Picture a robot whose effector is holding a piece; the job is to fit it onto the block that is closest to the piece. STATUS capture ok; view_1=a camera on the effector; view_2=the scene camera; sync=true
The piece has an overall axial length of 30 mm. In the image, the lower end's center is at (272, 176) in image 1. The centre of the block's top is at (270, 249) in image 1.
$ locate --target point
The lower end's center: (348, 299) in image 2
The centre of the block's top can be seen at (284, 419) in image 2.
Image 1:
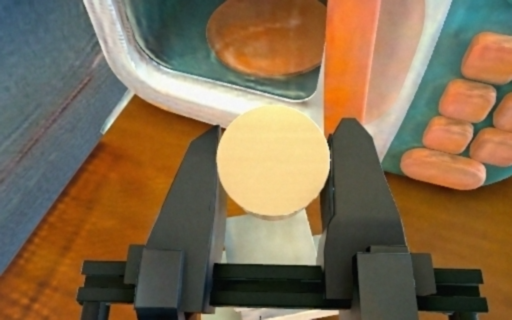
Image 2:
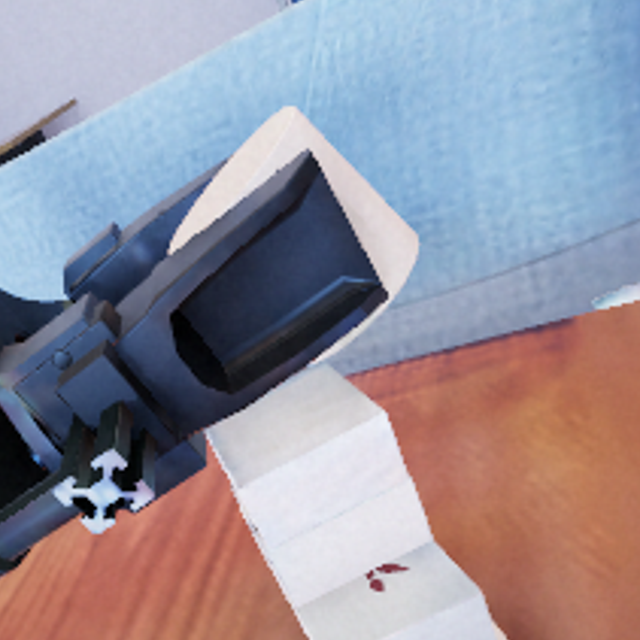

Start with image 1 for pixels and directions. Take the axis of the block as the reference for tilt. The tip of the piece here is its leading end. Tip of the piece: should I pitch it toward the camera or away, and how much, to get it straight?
Toward, 23°
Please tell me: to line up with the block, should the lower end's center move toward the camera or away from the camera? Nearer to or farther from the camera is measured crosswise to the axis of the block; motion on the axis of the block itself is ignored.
toward
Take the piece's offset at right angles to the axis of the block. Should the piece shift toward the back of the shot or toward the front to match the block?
Toward the front
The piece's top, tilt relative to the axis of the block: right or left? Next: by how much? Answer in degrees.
0°
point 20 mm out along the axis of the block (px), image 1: (271, 224)
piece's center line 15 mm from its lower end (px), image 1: (272, 168)
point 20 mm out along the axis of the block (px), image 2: (245, 331)
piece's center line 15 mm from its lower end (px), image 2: (289, 243)
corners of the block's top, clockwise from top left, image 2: (200, 424), (324, 359), (387, 412), (237, 490)
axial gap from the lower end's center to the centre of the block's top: 18 mm
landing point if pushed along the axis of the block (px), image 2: (377, 381)
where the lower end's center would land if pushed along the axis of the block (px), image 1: (272, 201)
